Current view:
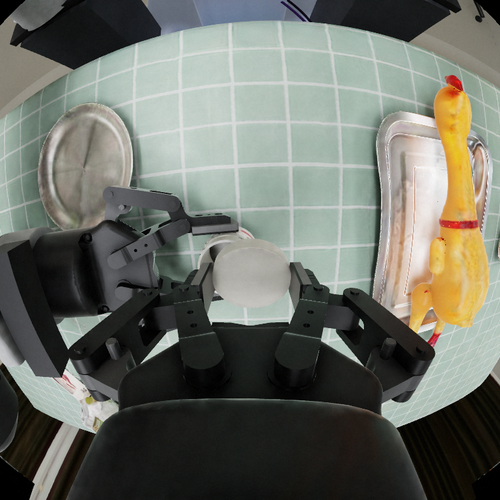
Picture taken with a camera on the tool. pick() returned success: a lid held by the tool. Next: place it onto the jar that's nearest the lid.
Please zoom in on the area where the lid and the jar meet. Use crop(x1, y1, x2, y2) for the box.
crop(210, 190, 370, 350)
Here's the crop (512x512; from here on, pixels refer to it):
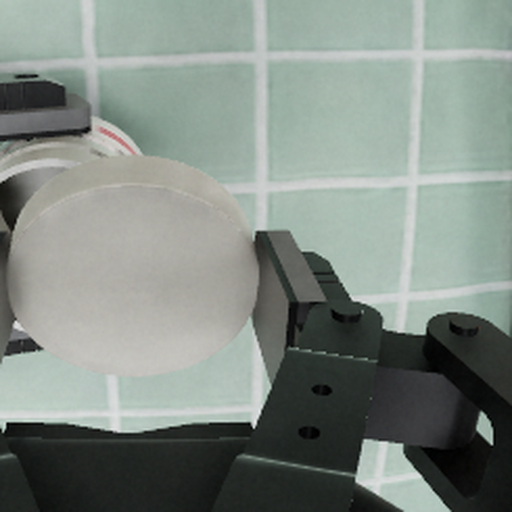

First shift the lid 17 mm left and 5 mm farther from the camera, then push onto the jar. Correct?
Not yet. Swing the lid's rear end 15° closer to the camera, pivoting on its leading end. Then make that move, and push it straight on.

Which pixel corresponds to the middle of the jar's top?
[55, 253]

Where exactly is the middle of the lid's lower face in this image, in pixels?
[132, 258]

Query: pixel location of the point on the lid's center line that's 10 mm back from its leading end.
[132, 288]

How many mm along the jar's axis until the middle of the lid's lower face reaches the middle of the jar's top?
10 mm

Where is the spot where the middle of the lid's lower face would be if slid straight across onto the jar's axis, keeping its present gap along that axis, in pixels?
[51, 270]

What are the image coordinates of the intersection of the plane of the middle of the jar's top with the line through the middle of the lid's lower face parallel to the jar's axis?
[132, 241]

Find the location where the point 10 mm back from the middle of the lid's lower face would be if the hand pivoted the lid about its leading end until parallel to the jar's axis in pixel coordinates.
[132, 277]
